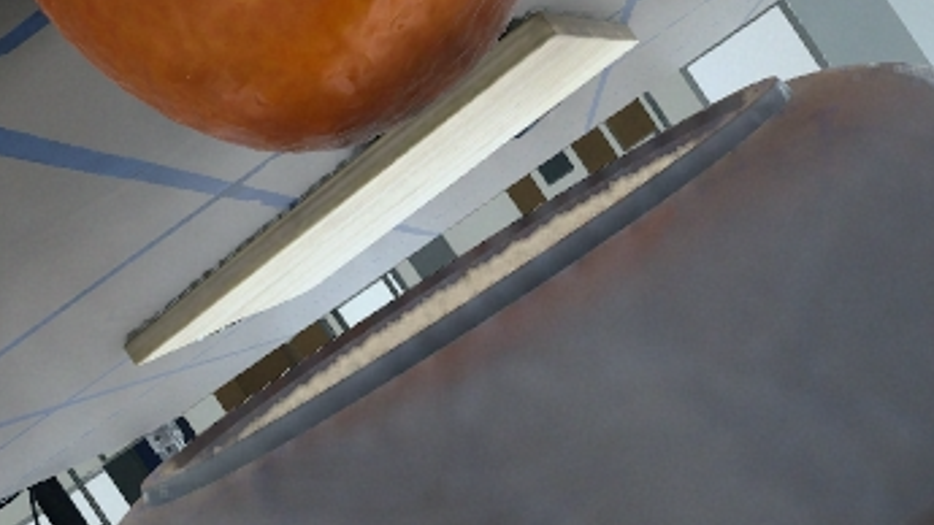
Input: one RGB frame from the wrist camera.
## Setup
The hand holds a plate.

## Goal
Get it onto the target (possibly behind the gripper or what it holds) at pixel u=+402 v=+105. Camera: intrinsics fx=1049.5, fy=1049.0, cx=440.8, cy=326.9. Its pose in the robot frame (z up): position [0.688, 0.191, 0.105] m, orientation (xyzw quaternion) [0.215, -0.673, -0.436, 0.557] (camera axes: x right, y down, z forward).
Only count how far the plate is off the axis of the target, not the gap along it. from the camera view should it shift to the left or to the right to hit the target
to the right
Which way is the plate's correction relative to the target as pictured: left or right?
Right
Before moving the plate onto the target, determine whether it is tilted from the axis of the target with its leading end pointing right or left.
right
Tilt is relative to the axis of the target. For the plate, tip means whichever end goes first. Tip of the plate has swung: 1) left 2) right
2
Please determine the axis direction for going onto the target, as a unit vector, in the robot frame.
[0.00, 0.00, -1.00]
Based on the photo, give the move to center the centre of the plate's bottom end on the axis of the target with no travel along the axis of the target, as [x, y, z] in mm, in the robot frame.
[-2.9, -7.6, 0.0]
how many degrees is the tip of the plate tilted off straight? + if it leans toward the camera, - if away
+5°
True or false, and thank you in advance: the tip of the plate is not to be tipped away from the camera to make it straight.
False
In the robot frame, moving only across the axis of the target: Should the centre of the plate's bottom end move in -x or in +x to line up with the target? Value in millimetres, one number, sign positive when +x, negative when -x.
-2.9
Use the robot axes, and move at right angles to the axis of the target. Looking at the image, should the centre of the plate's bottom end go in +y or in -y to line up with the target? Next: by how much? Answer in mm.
-y, 7.6 mm
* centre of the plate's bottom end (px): (451, 277)
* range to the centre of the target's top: 15.5 cm
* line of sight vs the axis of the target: 79°
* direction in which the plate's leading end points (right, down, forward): [-0.54, -0.84, -0.09]
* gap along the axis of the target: 24.5 mm
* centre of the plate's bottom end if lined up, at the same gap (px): (497, 246)
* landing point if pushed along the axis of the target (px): (355, 137)
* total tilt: 5°
